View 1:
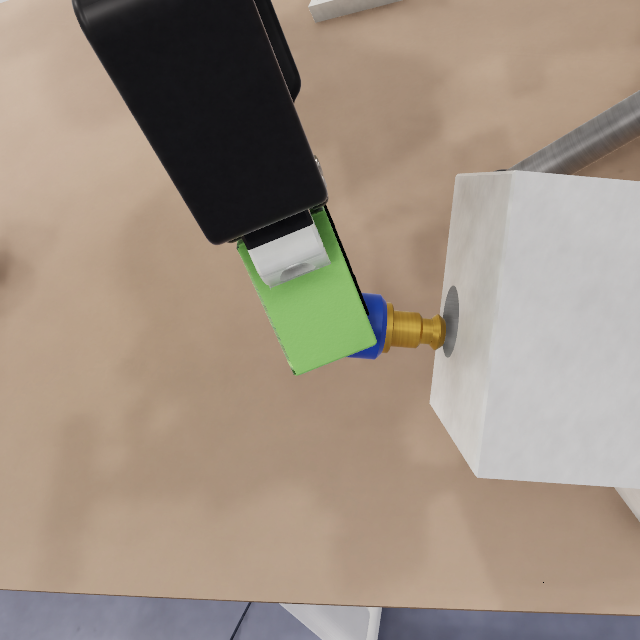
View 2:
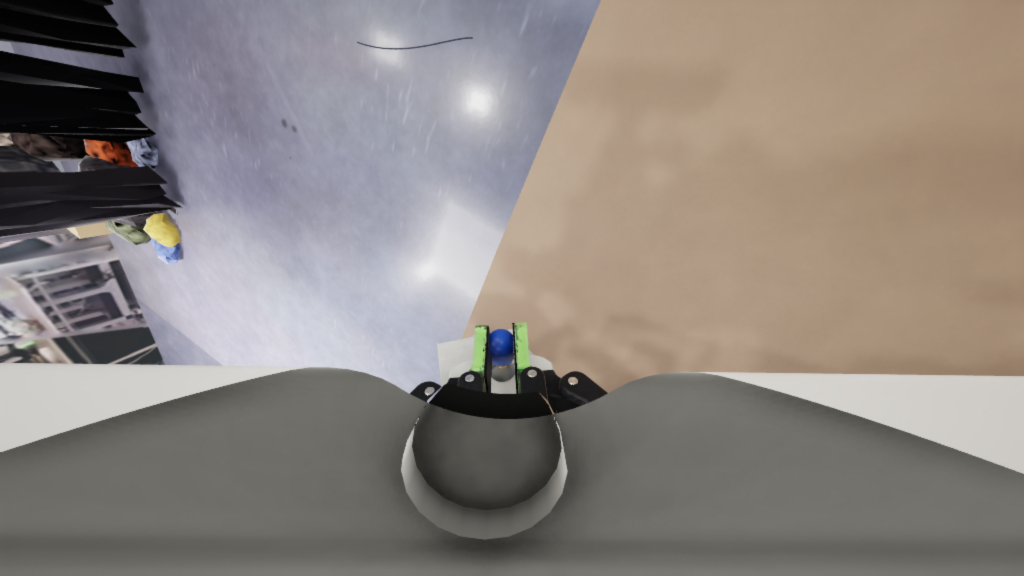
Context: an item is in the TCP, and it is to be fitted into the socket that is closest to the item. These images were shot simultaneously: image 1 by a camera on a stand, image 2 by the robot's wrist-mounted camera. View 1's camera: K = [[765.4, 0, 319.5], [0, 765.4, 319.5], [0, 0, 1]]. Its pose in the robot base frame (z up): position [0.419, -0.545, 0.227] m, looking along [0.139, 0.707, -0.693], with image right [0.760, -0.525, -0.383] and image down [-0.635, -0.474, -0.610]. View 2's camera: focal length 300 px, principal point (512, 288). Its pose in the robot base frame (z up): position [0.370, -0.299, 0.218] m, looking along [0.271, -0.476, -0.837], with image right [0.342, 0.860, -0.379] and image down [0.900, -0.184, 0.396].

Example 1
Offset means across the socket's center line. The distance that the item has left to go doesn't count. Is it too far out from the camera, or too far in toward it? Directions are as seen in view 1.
Too far out from the camera, 1 mm.

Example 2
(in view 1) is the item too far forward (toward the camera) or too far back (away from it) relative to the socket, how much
too far back, 1 mm

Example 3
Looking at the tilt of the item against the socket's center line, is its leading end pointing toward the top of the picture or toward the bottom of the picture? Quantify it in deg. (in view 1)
Down, 1°

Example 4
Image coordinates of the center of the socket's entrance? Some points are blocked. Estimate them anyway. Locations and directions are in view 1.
(450, 321)

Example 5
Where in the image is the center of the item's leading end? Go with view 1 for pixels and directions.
(443, 332)

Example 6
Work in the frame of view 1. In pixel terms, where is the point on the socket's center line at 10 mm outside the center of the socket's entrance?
(414, 318)

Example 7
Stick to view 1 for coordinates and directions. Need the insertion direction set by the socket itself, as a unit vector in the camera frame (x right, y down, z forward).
[1.00, 0.08, 0.05]

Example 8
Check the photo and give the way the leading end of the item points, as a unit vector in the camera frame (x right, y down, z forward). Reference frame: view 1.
[0.99, 0.09, 0.08]

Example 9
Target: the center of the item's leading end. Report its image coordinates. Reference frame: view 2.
(501, 362)

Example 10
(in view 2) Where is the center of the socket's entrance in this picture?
(502, 367)

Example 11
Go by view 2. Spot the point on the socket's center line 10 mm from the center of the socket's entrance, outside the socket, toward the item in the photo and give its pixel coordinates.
(502, 362)

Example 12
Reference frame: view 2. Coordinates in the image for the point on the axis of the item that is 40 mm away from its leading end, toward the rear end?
(500, 340)

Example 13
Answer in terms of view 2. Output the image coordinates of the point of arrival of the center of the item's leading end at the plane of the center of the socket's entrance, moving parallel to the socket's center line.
(501, 363)

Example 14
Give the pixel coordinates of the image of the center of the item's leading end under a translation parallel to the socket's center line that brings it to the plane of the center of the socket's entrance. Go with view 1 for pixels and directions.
(448, 333)

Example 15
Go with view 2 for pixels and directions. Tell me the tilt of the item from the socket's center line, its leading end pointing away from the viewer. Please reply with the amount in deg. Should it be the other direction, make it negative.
1

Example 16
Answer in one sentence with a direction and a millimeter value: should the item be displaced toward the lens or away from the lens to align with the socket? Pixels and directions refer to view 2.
It should be displaced 3 mm toward the lens.

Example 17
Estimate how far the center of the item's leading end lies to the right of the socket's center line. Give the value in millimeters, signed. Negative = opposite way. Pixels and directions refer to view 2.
0
